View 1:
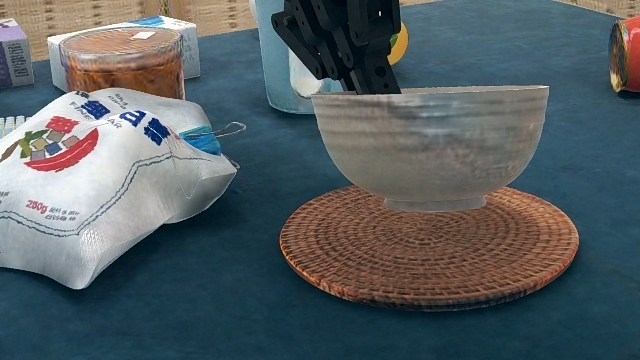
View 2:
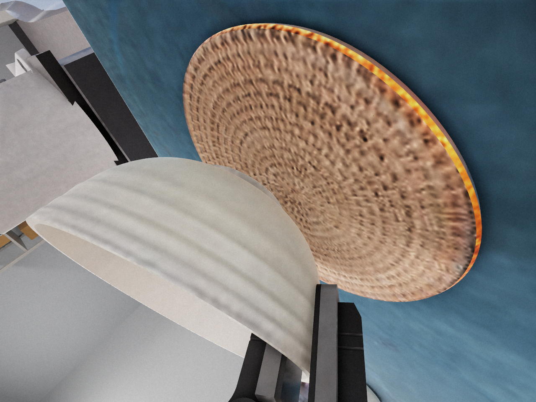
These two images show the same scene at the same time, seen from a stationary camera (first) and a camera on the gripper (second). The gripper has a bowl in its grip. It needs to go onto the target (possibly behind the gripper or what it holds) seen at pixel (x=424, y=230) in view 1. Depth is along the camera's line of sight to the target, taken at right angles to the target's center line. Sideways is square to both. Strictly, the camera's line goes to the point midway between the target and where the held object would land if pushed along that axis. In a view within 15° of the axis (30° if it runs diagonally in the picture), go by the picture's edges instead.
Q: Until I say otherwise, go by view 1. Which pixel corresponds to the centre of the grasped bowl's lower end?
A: (434, 205)
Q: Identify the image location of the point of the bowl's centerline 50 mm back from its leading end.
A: (431, 104)
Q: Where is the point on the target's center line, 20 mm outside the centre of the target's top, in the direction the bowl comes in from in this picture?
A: (424, 194)
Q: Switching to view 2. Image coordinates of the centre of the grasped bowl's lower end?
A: (238, 201)
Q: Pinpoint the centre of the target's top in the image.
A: (291, 191)
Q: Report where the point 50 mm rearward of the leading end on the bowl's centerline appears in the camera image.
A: (181, 293)
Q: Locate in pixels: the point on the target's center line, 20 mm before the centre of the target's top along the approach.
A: (266, 217)
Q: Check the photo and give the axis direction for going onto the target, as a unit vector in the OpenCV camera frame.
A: [0.63, -0.63, 0.46]
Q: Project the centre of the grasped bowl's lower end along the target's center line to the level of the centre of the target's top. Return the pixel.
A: (265, 176)
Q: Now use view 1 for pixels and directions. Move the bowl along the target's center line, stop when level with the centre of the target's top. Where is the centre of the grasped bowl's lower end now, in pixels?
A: (434, 243)
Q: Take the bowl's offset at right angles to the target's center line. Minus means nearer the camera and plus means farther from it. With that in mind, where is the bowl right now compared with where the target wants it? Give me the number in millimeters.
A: -16.7 mm
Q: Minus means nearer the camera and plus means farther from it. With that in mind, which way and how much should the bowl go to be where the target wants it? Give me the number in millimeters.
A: +16.7 mm
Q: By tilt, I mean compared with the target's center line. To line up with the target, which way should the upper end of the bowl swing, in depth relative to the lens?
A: Toward the lens
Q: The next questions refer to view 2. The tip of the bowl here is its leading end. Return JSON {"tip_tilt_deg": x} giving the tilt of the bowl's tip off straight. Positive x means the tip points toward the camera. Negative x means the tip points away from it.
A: {"tip_tilt_deg": -5}
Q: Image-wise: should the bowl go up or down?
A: Down
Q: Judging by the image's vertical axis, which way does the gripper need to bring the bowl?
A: Down
